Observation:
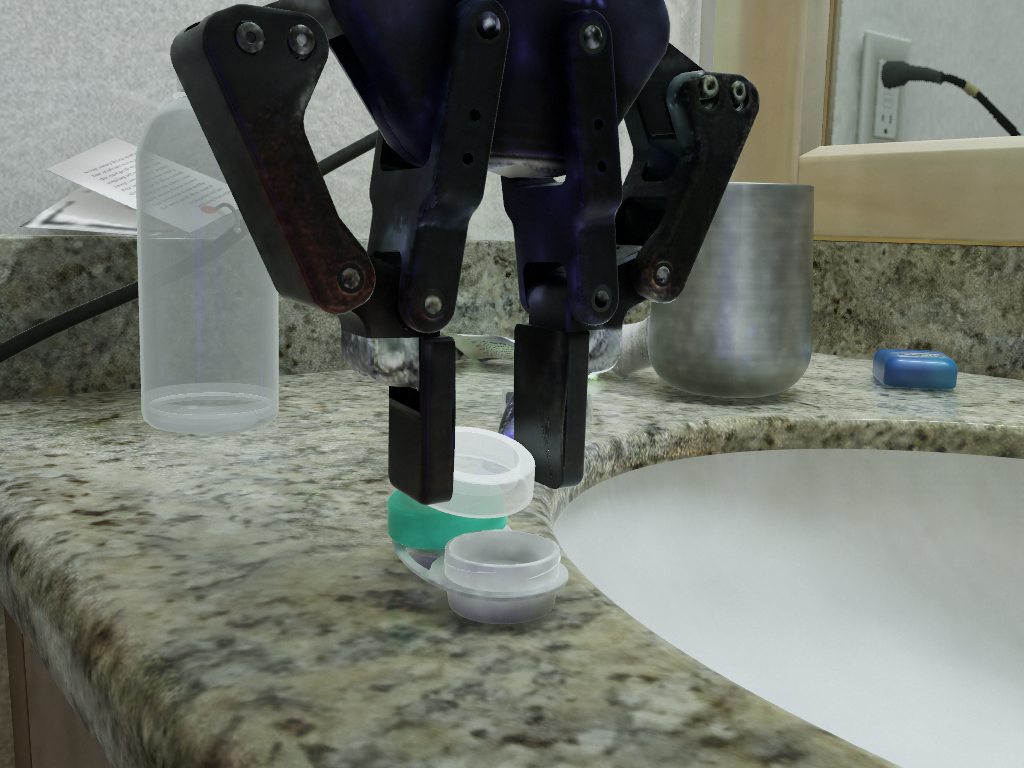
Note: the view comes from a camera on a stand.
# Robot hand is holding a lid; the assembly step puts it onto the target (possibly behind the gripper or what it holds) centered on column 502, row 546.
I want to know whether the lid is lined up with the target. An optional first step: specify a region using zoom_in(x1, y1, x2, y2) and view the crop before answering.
zoom_in(300, 300, 640, 640)
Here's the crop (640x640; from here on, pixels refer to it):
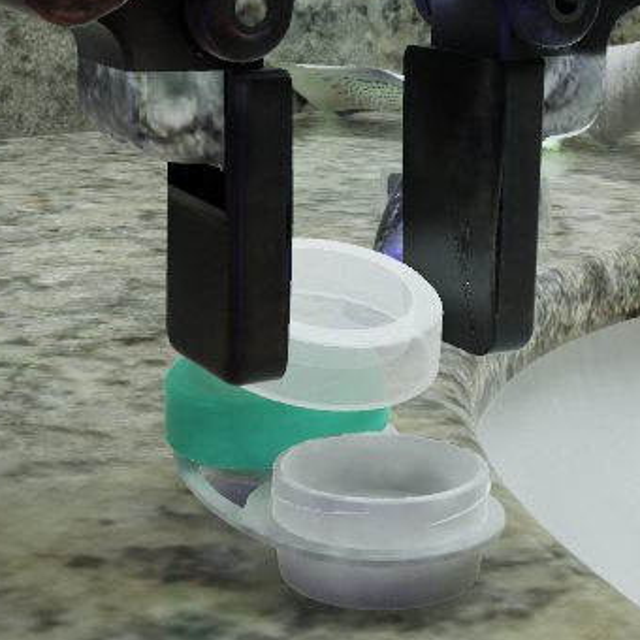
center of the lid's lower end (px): (318, 347)
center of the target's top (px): (380, 464)
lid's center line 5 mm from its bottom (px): (323, 313)
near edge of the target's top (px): (382, 501)
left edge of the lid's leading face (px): (196, 331)
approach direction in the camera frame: [-0.02, 0.99, 0.16]
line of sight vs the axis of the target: 71°
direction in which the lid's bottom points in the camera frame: [-0.16, 0.91, 0.38]
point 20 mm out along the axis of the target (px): (383, 308)
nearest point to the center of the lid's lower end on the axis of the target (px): (382, 373)
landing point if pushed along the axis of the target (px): (317, 434)
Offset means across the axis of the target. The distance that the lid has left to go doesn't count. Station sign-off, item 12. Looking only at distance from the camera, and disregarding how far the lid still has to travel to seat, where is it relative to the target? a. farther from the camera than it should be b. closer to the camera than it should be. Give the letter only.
a
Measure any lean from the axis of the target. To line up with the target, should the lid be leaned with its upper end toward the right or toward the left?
Its upper end should be leaned toward the left.
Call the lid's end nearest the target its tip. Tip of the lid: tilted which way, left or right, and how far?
8° to the left
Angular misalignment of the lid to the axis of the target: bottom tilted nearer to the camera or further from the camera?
further
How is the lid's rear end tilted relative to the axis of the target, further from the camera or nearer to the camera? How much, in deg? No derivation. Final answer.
nearer, 13°
